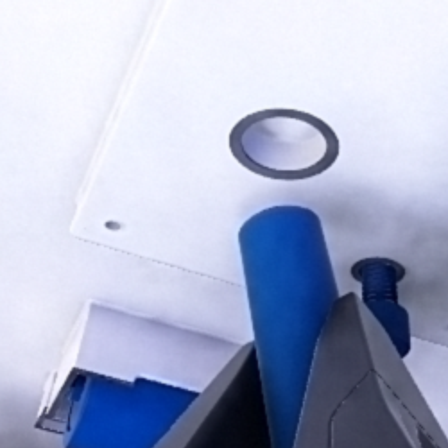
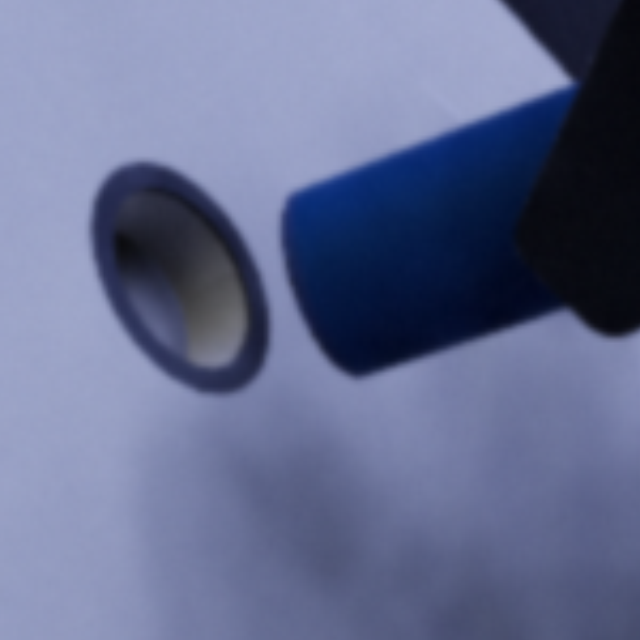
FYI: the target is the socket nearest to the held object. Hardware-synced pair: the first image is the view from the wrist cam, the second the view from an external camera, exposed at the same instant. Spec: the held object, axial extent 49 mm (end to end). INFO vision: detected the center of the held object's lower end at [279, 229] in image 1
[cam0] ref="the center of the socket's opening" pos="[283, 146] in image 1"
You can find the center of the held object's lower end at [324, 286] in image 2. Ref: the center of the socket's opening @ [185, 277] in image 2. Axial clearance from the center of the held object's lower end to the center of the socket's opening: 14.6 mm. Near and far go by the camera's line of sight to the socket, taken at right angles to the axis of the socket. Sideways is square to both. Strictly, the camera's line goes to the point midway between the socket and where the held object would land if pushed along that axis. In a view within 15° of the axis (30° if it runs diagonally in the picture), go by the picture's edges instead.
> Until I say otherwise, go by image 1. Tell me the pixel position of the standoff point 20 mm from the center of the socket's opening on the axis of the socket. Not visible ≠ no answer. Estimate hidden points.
[276, 231]
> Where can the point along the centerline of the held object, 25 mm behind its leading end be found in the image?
[305, 354]
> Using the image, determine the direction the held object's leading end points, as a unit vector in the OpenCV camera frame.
[-0.15, -0.66, 0.74]
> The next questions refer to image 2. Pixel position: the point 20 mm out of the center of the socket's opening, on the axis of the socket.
[359, 181]
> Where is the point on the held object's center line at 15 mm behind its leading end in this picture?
[494, 224]
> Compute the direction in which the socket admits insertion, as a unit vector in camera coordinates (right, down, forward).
[-0.76, 0.35, 0.55]
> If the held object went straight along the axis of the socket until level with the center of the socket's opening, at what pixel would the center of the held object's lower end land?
[197, 351]
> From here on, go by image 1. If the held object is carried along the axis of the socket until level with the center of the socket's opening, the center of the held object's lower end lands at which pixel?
[284, 168]
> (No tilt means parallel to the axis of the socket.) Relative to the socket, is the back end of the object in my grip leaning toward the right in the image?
Yes
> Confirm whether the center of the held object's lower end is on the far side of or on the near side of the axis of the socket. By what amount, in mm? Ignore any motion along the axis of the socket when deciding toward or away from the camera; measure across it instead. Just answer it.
Far side, 7.2 mm
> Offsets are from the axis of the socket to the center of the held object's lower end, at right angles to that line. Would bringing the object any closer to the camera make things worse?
No
